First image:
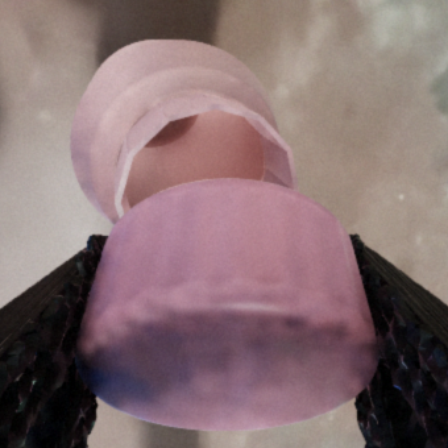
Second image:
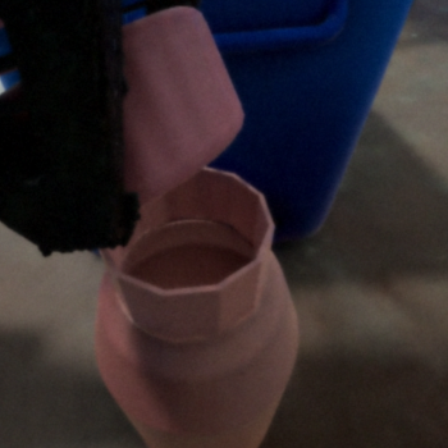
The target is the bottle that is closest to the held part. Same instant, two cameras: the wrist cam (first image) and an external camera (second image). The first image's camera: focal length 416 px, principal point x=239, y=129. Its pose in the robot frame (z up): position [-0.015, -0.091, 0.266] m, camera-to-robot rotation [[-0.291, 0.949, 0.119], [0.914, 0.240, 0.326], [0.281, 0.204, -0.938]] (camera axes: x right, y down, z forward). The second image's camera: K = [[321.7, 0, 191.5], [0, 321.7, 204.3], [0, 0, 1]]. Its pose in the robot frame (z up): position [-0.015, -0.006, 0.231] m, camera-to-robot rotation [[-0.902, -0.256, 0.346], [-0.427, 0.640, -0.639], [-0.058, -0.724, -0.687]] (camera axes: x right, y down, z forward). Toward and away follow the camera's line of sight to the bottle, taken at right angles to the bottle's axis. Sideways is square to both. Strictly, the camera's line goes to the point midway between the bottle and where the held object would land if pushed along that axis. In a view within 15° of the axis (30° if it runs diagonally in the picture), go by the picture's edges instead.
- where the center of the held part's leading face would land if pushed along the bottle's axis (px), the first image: x=213, y=227
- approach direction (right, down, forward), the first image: [-0.28, -0.20, 0.94]
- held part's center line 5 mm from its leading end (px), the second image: x=134, y=152
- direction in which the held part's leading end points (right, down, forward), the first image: [-0.01, -0.61, 0.79]
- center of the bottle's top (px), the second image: x=184, y=217
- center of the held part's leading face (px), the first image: x=229, y=257
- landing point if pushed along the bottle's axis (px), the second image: x=153, y=216
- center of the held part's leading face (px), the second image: x=144, y=170
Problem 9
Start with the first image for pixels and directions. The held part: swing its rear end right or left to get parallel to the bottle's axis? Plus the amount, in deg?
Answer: right, 24°
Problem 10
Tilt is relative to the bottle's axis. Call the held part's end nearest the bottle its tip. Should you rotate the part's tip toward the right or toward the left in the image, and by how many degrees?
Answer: Toward the left, 24°
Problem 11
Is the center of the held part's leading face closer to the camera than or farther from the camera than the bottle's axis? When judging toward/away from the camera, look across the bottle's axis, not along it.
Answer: farther
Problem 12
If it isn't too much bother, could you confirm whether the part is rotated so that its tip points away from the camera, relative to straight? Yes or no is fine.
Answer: No
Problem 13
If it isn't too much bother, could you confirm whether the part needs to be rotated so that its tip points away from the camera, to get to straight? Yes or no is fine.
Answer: Yes
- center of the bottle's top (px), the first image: x=213, y=197
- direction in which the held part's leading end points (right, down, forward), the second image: [0.45, 0.82, 0.37]
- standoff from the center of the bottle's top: 15.8 mm
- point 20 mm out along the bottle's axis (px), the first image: x=234, y=231
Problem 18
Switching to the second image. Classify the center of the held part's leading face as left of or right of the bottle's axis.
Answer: left
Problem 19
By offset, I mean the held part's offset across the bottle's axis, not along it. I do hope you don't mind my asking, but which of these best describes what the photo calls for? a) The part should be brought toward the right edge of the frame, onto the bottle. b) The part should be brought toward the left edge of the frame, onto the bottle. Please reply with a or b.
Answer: a
